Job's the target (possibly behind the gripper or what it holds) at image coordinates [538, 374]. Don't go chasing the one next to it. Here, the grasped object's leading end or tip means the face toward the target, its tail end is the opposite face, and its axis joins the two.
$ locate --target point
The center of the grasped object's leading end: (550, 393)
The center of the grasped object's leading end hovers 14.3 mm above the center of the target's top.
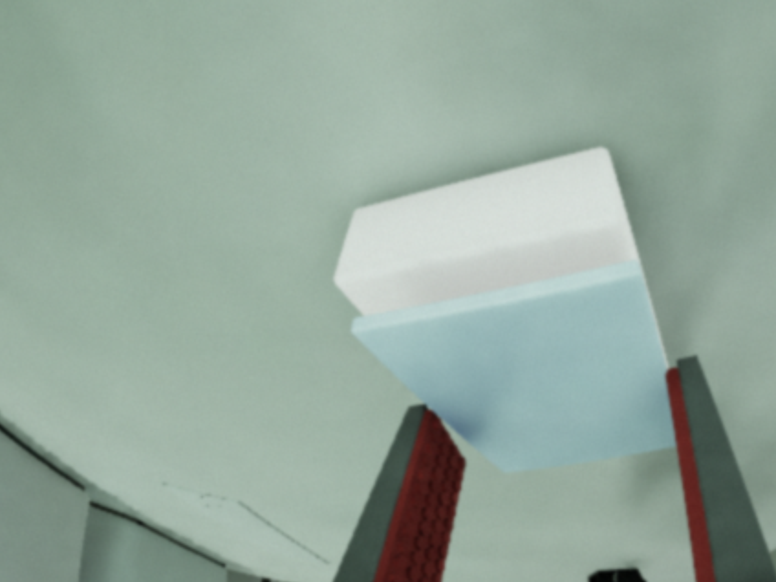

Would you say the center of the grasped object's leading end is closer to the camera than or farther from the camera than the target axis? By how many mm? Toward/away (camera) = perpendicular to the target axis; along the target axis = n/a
16.4 mm closer
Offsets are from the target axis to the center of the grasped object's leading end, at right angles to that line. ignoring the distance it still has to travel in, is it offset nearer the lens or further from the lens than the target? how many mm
nearer the lens, 16.4 mm
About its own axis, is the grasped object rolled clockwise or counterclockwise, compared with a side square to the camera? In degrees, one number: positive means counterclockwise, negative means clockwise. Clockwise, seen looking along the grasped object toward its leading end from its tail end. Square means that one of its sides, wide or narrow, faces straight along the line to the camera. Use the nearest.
15.3
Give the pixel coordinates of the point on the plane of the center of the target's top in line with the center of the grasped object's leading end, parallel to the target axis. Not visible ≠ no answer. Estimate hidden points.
(549, 342)
